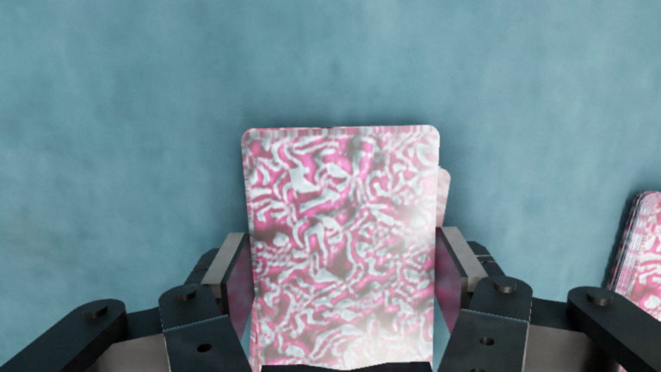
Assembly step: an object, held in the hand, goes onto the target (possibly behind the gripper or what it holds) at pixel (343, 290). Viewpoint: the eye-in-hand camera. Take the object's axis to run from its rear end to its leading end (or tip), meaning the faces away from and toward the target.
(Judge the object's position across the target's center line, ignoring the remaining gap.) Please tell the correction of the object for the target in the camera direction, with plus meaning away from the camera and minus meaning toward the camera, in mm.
+10.5 mm
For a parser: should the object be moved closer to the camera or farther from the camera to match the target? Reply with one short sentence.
It should be moved farther from the camera.
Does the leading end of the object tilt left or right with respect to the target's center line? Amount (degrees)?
Right, 1°
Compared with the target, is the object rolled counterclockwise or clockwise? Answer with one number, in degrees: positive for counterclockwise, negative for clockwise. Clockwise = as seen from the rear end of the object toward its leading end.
7
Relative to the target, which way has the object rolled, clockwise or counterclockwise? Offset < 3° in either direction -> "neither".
Counterclockwise
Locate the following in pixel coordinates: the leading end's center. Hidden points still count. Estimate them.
(342, 265)
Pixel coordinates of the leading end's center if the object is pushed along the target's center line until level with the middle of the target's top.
(342, 261)
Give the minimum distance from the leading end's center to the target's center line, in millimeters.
10.5 mm
